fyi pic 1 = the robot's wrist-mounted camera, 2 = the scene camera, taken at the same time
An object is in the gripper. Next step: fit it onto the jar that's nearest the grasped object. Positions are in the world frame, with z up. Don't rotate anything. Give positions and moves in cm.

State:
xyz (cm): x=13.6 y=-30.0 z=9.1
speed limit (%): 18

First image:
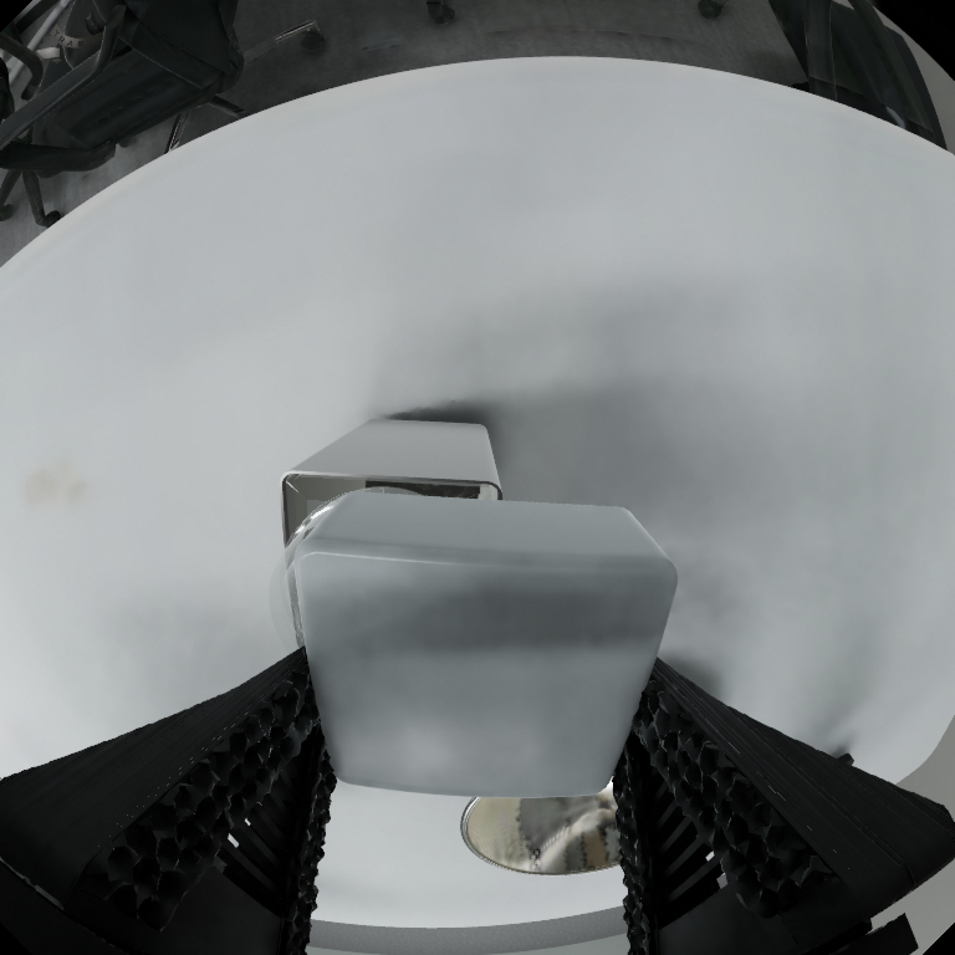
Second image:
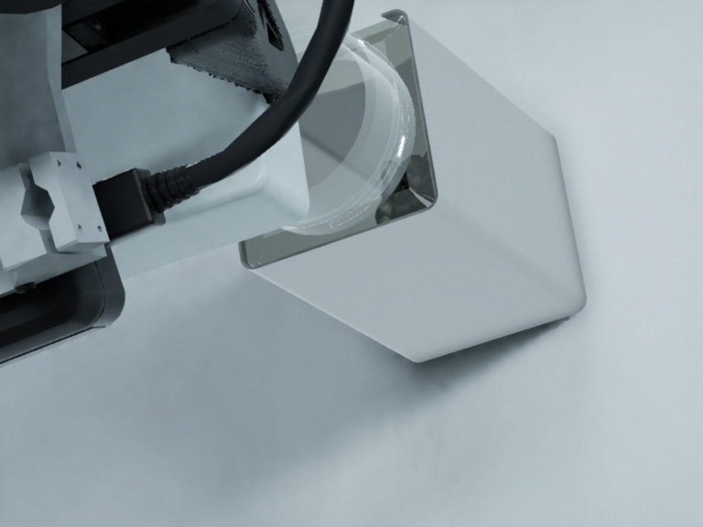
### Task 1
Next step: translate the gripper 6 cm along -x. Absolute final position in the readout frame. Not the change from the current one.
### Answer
x=7.6 y=-30.0 z=9.1
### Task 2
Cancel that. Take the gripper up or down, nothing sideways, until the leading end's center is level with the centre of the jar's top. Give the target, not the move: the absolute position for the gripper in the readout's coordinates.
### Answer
x=13.6 y=-30.0 z=8.6
